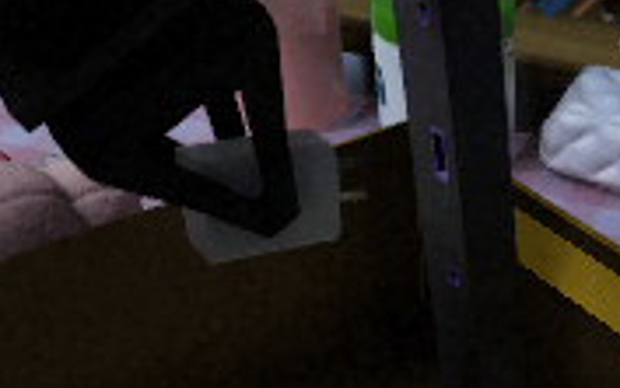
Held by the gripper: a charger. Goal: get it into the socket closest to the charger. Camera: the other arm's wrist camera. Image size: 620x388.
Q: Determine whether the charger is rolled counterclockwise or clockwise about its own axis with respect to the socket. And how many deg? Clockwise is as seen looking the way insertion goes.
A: Can't tell exactly from this view: probably between 24 deg clockwise and 17 deg counterclockwise. I'd look again from closer, or from another side.
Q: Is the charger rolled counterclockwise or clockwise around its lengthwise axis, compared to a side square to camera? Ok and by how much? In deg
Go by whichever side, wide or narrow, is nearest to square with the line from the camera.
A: Unclear from this view: probably between 33 deg clockwise and 8 deg counterclockwise. A closer look or another angle would help.
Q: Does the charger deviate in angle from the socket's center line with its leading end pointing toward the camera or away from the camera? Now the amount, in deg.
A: away, 5 deg
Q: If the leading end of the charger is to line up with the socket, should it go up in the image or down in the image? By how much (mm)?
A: up, 0.1 mm
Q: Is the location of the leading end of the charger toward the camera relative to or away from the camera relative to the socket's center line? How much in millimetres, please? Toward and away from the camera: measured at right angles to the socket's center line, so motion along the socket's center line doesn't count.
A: Unclear from this view: probably between 2.0 mm toward and 12.0 mm away. I'd look again from closer, or from another side.
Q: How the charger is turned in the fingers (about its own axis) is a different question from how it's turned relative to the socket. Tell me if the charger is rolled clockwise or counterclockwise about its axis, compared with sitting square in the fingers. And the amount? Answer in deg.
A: Can't tell exactly from this view: somewhere between 19 deg clockwise and 22 deg counterclockwise. A closer look or another angle would help.
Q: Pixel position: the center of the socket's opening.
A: (439, 155)
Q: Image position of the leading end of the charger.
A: (364, 177)
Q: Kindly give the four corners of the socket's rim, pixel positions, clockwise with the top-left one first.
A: (431, 130), (442, 136), (447, 179), (437, 172)
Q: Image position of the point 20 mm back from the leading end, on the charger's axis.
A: (313, 185)
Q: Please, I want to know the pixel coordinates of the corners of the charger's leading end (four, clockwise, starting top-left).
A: (359, 155), (367, 160), (368, 198), (361, 192)
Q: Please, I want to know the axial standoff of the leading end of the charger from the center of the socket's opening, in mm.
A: 29.4 mm
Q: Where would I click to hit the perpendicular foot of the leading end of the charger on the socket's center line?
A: (368, 175)
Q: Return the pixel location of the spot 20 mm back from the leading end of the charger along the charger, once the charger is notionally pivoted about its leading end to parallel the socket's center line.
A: (313, 191)
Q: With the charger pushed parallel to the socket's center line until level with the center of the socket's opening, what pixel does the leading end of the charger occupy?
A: (434, 156)
